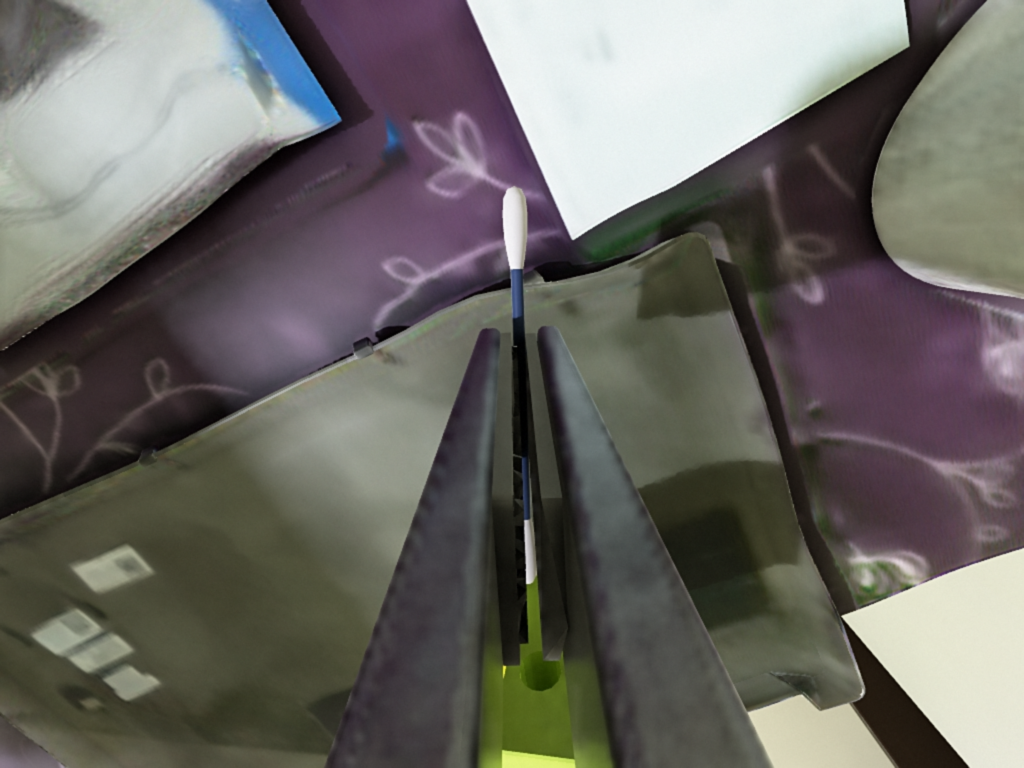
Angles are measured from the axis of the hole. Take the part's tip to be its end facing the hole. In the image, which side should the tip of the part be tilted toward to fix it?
Right

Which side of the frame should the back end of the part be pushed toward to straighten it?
Left

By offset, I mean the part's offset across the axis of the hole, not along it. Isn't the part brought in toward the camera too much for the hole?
Yes

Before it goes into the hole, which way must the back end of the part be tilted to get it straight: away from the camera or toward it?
The back end must be tilted 9.7° toward the camera.

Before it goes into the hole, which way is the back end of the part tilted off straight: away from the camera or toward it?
The back end is tilted 9.7° away from the camera.

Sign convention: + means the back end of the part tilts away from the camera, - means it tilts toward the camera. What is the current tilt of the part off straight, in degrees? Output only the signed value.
+9.7
